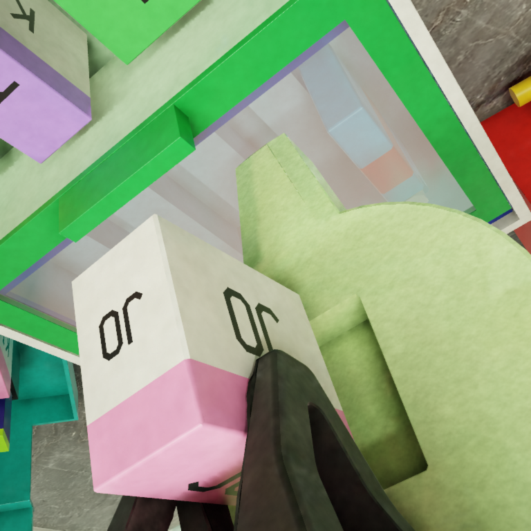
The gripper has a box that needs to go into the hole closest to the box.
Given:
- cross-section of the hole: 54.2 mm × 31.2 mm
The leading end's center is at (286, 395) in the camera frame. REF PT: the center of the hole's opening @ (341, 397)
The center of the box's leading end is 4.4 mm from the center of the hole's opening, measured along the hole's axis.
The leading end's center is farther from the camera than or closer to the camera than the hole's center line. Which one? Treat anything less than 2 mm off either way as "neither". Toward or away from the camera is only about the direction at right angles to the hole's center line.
farther
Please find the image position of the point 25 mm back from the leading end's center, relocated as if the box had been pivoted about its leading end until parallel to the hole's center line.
(232, 368)
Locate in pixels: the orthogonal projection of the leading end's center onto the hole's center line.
(333, 392)
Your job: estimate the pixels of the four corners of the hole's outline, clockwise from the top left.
(273, 342), (357, 292), (429, 468), (321, 518)
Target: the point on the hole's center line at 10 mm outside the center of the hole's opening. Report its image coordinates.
(322, 386)
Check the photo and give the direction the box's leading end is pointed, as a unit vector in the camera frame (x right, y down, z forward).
[0.59, 0.35, 0.73]
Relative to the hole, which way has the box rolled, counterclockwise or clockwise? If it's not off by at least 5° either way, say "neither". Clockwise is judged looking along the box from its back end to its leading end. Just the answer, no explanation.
neither
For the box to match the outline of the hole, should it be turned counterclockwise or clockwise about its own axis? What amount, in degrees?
1° clockwise
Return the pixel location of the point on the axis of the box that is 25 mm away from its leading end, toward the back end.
(230, 376)
